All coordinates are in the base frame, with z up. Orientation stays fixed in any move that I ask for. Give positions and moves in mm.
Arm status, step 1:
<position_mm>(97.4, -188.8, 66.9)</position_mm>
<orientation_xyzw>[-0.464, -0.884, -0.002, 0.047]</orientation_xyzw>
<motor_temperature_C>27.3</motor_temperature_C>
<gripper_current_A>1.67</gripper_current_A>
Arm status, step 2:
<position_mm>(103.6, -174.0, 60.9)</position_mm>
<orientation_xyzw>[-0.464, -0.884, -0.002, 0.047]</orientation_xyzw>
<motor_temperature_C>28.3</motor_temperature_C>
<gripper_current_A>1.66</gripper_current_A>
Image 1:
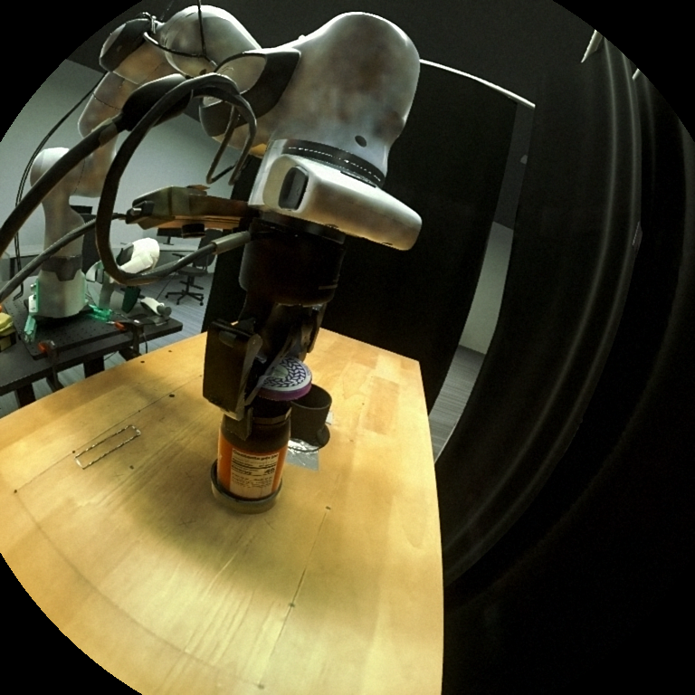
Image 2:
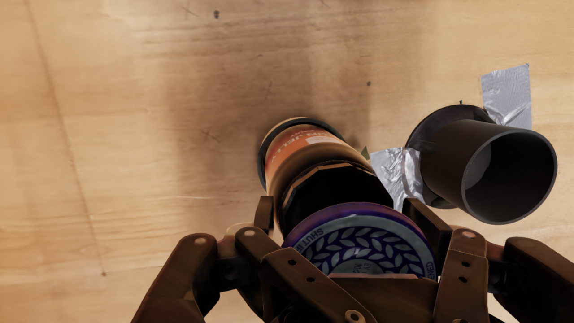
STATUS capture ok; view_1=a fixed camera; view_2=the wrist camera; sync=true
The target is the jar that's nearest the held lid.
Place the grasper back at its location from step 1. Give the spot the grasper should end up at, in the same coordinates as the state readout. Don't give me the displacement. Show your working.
Now at (103.6, -174.0, 60.9)
Move by (-6.2, -14.8, 6.0)
x: 103.6 - 6.2 = 97.4
y: -174.0 - 14.8 = -188.8
z: 60.9 + 6.0 = 66.9
Answer: (97.4, -188.8, 66.9)
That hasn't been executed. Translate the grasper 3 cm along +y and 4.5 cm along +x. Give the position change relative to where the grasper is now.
(45.0, 30.0, 0.0)
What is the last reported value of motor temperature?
28.3 C
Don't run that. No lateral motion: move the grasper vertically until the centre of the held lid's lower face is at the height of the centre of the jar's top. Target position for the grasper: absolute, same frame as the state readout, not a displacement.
(103.6, -174.0, 32.3)
